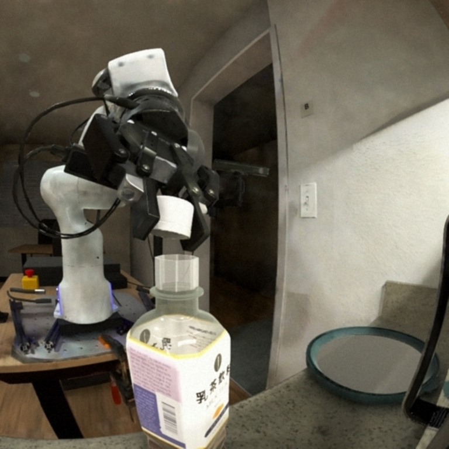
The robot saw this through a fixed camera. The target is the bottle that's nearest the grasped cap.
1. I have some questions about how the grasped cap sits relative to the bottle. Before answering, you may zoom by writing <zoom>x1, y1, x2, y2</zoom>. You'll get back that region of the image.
<zoom>100, 160, 210, 270</zoom>
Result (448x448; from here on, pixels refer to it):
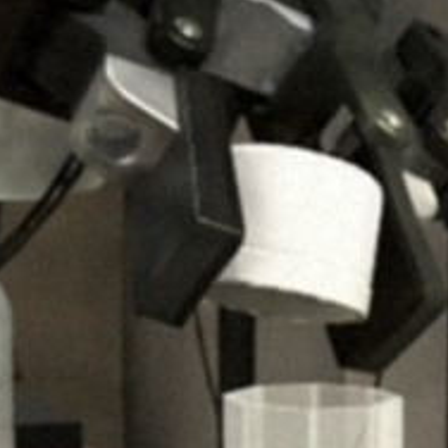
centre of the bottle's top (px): [312, 396]
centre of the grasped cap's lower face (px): [267, 306]
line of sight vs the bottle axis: 81.5 degrees
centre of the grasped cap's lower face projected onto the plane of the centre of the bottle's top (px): [266, 385]
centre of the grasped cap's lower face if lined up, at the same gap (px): [313, 311]

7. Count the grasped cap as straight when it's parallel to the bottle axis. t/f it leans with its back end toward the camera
false

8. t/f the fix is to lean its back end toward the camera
true

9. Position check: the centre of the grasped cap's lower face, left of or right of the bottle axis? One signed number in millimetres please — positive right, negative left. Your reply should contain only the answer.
-7.1

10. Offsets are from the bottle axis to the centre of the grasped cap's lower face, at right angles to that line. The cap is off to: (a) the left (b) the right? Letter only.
a

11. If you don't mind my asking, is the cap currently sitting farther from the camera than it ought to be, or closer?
farther

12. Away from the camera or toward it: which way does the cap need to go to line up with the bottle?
toward
